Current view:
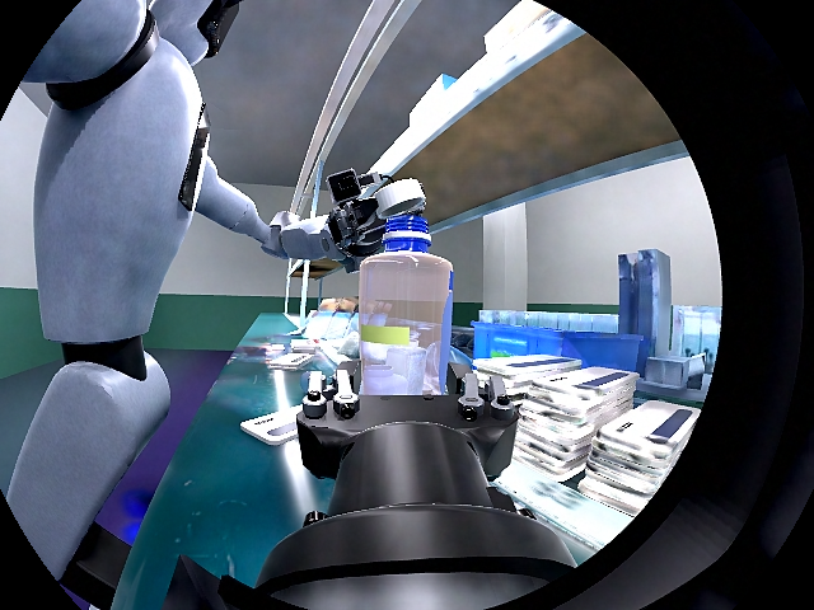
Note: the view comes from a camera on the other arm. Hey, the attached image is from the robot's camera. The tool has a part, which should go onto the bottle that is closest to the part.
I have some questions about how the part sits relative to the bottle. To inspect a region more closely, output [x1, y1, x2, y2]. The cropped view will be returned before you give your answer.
[340, 120, 470, 250]
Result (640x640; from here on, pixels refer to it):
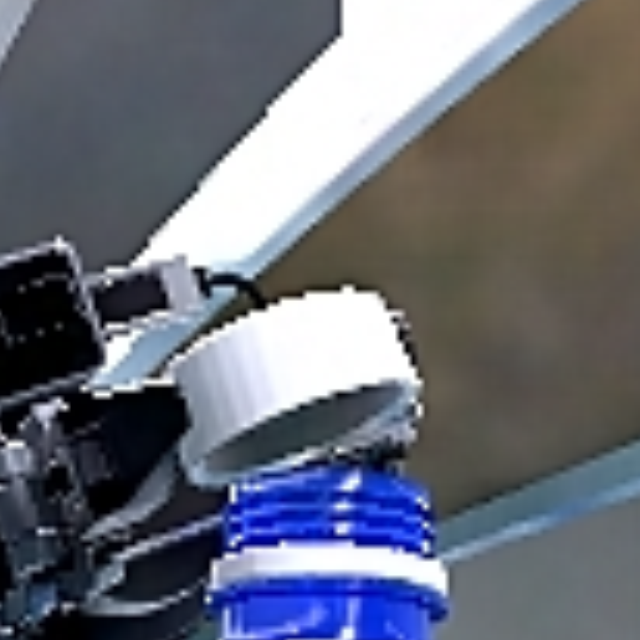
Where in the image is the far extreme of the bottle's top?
[328, 520]
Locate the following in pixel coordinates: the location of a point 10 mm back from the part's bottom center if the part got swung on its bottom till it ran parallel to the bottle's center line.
[307, 372]
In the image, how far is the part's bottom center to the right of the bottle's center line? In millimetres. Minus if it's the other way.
-3.9
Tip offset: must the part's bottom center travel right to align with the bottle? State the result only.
Yes
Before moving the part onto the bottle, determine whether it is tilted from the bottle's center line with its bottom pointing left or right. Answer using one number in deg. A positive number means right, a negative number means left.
24
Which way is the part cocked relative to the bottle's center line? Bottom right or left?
Right
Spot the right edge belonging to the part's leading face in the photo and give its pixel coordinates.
[420, 391]
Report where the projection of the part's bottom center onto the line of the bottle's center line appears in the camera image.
[331, 443]
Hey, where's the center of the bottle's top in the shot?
[329, 495]
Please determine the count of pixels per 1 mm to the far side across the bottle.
1.8
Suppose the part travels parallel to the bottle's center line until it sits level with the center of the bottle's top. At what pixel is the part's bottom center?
[303, 486]
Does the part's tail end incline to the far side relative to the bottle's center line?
No
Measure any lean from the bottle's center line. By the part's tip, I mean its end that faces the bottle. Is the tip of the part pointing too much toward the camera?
No
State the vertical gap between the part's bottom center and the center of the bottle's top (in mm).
8.1
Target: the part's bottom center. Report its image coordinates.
[305, 434]
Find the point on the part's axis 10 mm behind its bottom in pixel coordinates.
[280, 375]
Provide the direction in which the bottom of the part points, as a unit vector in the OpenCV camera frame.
[0.38, 0.92, 0.07]
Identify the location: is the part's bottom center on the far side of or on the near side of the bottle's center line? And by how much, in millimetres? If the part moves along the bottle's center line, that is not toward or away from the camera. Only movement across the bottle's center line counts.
Unclear from this view: probably between 8.0 mm to the near side and 7.0 mm to the far side. A closer look or another angle would help.
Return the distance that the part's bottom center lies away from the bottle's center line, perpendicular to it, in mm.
5.8
